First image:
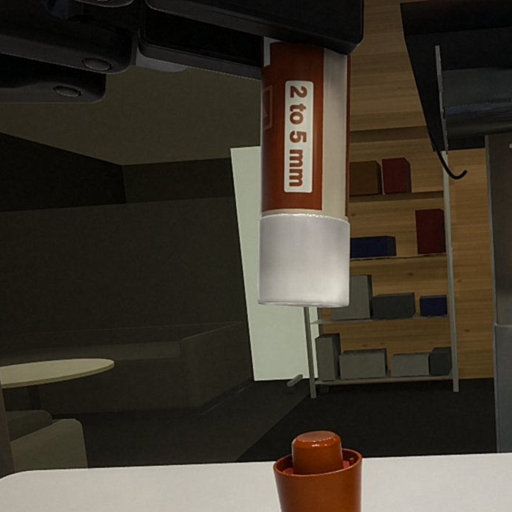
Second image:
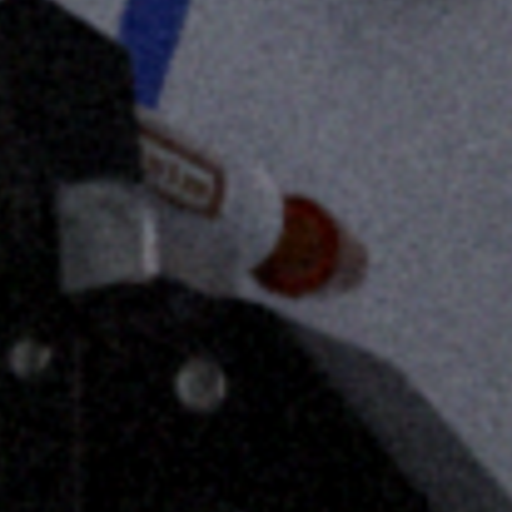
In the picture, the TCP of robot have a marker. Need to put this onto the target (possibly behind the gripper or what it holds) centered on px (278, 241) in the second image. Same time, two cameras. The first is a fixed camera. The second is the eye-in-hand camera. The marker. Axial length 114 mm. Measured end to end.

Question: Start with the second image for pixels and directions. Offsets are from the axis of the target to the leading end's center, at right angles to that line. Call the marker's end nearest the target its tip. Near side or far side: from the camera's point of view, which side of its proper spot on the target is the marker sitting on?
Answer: Near side
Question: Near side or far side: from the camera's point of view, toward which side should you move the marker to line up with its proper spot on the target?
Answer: Far side
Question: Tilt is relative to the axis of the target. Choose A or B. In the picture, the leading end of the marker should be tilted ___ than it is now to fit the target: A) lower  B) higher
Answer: B
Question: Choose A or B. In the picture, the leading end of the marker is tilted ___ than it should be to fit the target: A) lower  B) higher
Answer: A
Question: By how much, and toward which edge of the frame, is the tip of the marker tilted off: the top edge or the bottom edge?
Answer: 4° toward the bottom edge
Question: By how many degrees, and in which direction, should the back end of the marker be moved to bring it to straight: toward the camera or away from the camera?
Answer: 7°, toward the camera
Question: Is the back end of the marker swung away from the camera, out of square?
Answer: Yes
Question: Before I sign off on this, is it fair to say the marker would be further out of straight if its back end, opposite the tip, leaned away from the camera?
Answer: Yes
